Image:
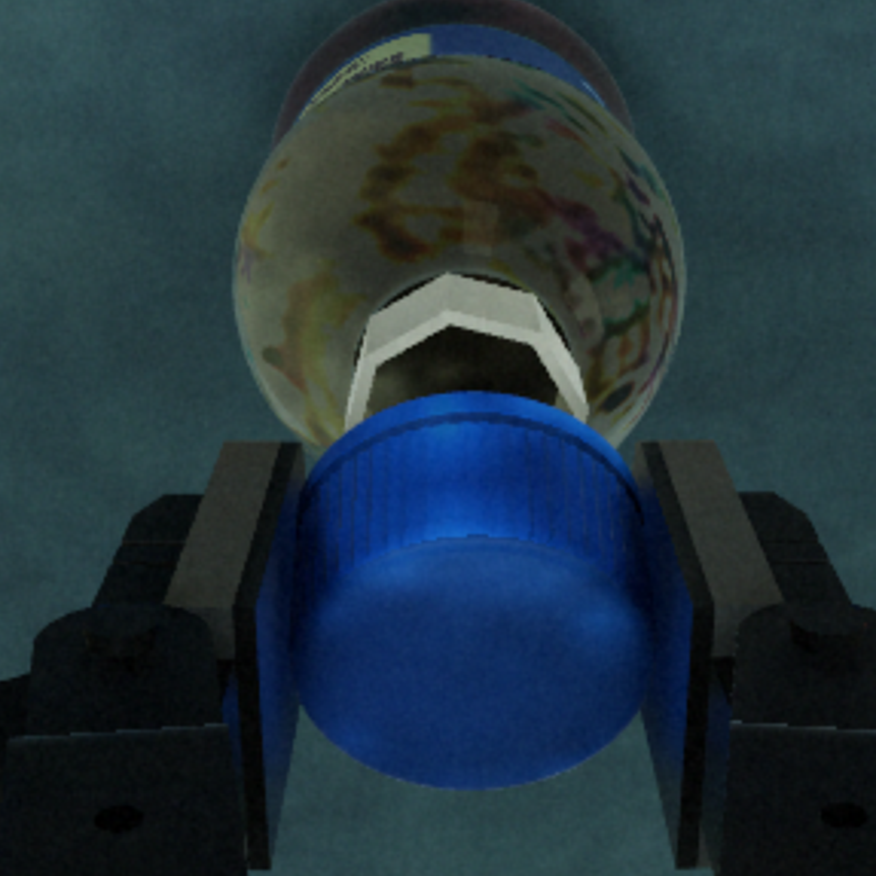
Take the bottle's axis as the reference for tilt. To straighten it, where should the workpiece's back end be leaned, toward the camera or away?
It should be leaned toward the camera.
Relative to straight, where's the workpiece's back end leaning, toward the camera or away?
It's leaning away from the camera.
